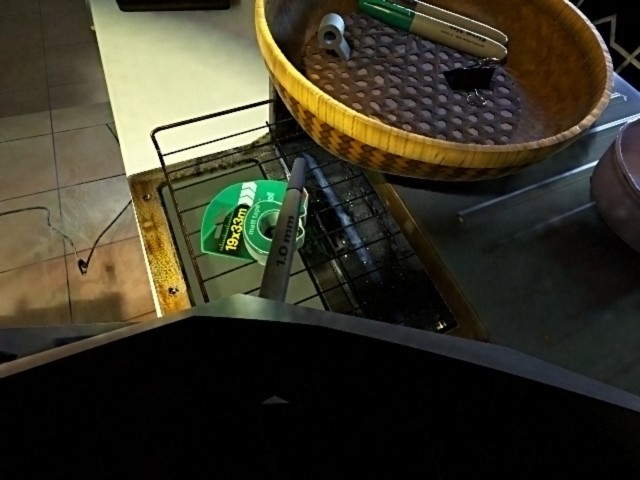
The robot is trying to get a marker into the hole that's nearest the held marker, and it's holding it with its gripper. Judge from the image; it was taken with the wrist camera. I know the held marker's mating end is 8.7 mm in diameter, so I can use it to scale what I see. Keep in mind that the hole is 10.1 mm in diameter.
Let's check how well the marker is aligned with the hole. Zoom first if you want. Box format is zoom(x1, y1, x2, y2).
zoom(180, 0, 400, 220)
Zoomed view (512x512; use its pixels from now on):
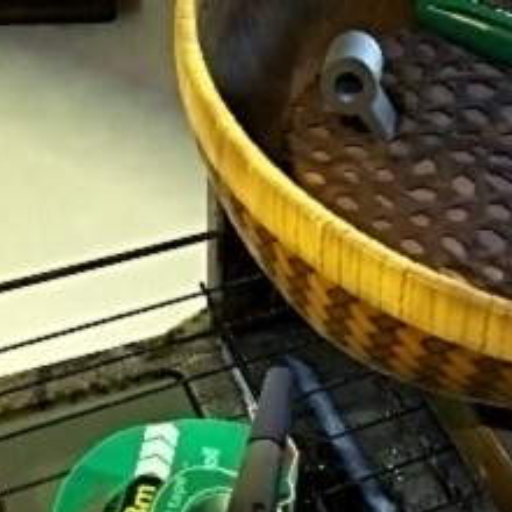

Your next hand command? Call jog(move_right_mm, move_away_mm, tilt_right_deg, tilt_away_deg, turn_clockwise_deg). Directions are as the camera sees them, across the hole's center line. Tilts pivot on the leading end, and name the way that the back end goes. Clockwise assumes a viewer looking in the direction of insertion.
jog(-0.5, -0.3, -1, 1, 0)
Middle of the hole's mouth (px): (348, 87)
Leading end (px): (281, 375)
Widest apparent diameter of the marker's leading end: 28 px
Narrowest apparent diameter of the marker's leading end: 19 px
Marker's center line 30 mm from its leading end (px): (261, 468)
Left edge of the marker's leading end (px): (267, 372)
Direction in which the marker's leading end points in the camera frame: [0.12, -0.85, 0.50]
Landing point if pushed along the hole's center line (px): (349, 88)
